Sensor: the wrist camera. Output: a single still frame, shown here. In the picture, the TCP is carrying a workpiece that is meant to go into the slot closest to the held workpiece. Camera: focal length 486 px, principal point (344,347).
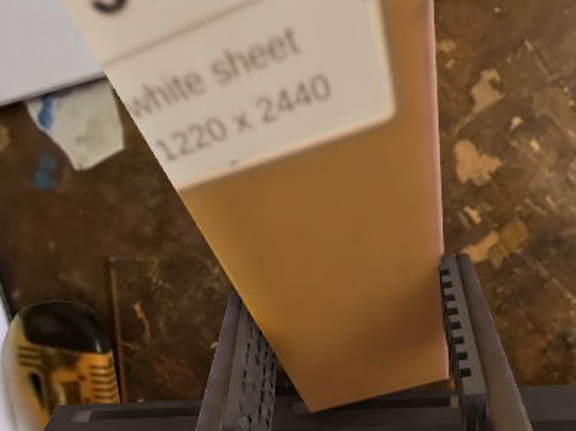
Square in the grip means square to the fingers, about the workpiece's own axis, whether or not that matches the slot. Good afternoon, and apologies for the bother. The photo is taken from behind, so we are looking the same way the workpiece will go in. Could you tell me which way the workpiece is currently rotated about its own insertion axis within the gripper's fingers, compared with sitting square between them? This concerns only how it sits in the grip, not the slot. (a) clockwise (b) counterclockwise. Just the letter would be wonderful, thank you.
b
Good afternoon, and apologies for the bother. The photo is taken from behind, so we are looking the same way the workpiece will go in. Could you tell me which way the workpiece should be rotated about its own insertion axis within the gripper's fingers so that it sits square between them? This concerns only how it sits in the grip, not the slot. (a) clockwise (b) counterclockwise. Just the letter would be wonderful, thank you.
a
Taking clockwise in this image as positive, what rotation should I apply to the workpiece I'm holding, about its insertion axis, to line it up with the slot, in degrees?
+9°
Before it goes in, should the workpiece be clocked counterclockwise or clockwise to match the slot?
clockwise
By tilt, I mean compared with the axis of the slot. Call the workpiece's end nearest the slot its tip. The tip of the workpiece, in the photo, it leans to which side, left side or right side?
right
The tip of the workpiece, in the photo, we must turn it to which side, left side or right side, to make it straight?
left
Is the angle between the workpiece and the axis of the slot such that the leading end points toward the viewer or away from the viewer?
Away
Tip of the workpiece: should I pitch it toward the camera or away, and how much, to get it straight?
Toward, 13°
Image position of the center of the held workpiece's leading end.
(378,392)
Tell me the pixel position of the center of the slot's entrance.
(379,404)
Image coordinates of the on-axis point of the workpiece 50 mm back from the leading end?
(349,298)
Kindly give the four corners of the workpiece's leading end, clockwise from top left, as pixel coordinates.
(310,406), (446,371), (449,379), (311,413)
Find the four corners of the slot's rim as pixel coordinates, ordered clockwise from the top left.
(309,402), (450,396), (451,406), (308,412)
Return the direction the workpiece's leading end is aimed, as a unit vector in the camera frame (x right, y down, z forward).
[0.20, 0.55, 0.81]
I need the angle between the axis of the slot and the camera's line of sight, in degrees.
40 deg
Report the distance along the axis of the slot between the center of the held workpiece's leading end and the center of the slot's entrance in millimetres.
6 mm
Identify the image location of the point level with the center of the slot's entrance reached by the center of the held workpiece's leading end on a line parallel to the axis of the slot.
(379,404)
